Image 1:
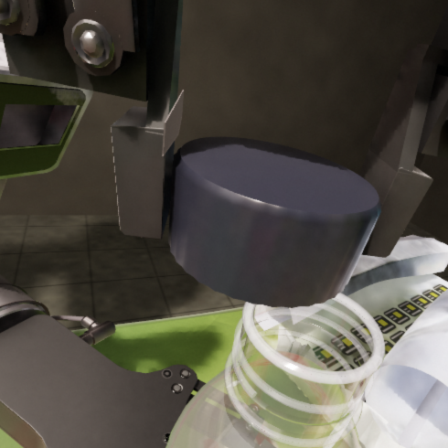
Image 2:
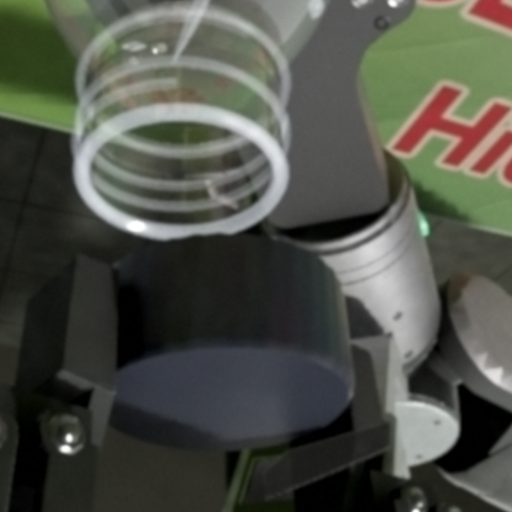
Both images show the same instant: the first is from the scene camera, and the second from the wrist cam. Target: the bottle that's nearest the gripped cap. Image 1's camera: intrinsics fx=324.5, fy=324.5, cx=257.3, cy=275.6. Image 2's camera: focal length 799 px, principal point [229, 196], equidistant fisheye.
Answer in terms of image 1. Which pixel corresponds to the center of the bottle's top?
[315, 319]
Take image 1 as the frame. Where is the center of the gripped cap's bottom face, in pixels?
[261, 246]
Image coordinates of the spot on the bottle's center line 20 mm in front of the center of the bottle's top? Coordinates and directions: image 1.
[343, 243]
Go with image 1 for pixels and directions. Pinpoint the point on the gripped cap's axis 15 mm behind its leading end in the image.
[278, 182]
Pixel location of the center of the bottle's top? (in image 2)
[179, 184]
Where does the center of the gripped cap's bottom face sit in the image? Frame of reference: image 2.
[218, 306]
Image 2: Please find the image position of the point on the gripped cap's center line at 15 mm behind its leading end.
[221, 390]
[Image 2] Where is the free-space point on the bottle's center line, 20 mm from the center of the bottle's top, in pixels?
[176, 298]
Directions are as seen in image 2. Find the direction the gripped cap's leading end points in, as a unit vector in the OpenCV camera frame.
[-0.03, -0.78, 0.63]
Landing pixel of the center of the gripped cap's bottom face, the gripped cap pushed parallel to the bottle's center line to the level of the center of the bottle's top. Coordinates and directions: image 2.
[218, 238]
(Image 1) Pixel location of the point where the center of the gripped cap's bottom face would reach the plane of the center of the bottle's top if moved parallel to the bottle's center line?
[251, 293]
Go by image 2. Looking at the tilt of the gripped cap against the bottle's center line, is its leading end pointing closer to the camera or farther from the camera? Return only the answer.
Farther
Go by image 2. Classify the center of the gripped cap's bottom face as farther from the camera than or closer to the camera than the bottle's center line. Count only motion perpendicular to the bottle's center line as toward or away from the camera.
Farther
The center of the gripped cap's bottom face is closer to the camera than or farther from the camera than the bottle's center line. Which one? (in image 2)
Farther
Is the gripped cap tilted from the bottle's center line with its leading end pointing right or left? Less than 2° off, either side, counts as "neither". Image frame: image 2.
neither
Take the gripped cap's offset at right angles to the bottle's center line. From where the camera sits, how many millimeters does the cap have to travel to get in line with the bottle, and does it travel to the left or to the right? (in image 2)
6.4 mm, to the left
